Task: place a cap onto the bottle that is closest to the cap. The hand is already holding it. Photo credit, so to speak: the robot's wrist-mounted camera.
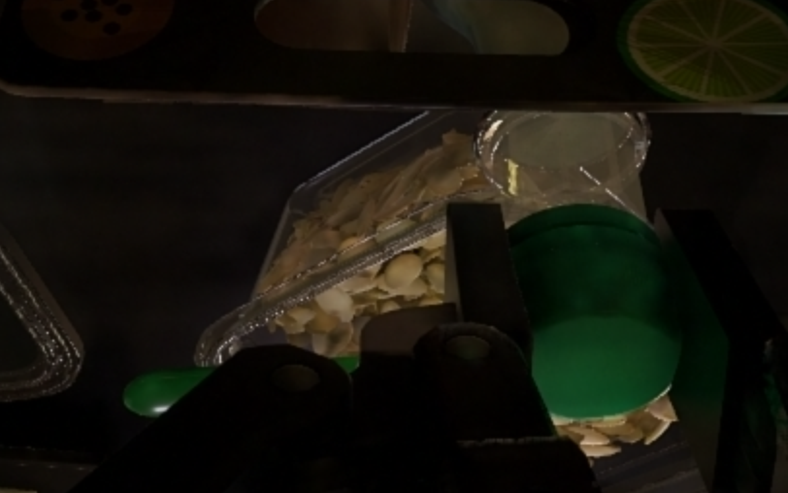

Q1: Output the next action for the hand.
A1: Swing the cap's tail end 3.5 degrees to the far side, pivoting on its leading end. Move the cap 1.9 mm to the near side. Then slide it straight on.
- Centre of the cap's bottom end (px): (573, 263)
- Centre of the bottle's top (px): (572, 230)
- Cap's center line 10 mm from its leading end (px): (582, 319)
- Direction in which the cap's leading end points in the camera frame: [0.02, -0.67, 0.74]
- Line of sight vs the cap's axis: 49.9 degrees
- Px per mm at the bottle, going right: 7.1
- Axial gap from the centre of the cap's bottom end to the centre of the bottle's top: 4.5 mm
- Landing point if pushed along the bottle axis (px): (570, 238)
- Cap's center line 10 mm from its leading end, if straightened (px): (581, 322)
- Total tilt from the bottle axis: 3.7 degrees
